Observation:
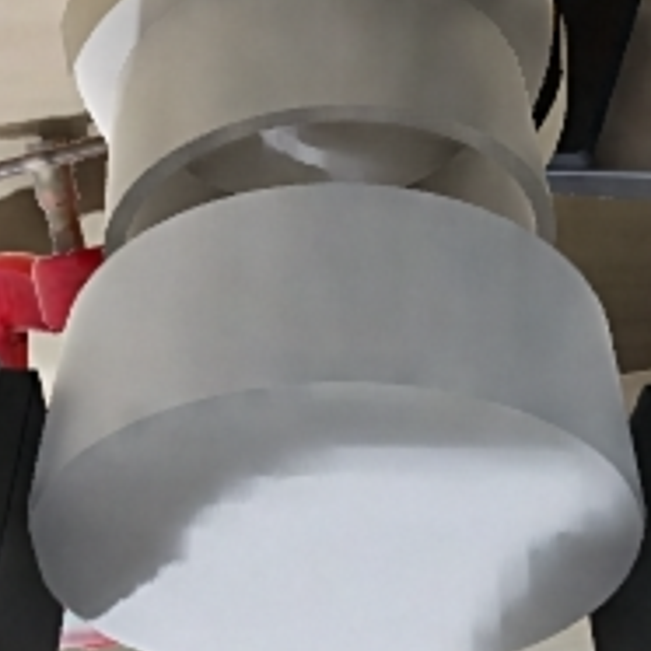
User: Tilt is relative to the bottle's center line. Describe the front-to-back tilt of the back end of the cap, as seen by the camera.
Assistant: Leaning toward the camera

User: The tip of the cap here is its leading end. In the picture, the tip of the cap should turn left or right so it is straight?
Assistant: left

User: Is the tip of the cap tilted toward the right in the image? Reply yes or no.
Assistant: yes

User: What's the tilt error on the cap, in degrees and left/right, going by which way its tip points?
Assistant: 4° right
